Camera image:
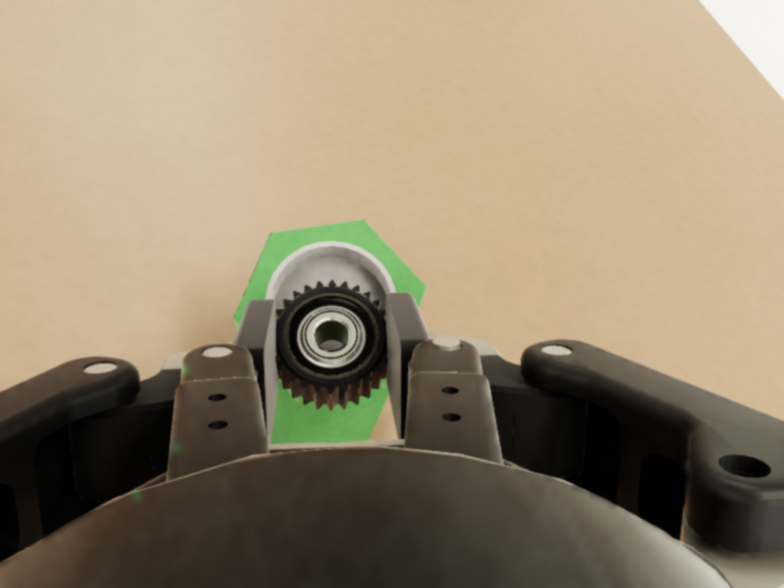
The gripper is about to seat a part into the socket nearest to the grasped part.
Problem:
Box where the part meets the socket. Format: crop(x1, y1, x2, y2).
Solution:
crop(110, 198, 500, 588)
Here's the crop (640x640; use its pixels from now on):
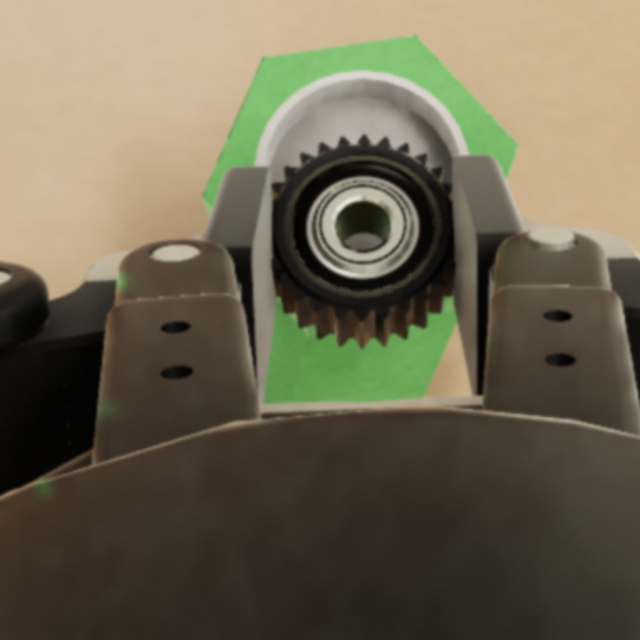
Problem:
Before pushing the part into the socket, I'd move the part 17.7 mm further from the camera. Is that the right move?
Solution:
No. Swing the part's back end 7° nearer to the camera, pivoting on its leading end. Then make that move, and push it straight in.
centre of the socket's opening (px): [363, 168]
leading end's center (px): [363, 257]
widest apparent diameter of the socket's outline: 197 px
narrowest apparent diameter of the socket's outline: 183 px
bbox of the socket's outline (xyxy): [264, 78, 461, 263]
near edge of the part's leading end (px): [360, 350]
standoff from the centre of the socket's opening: 9.7 mm
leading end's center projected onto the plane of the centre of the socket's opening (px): [363, 276]
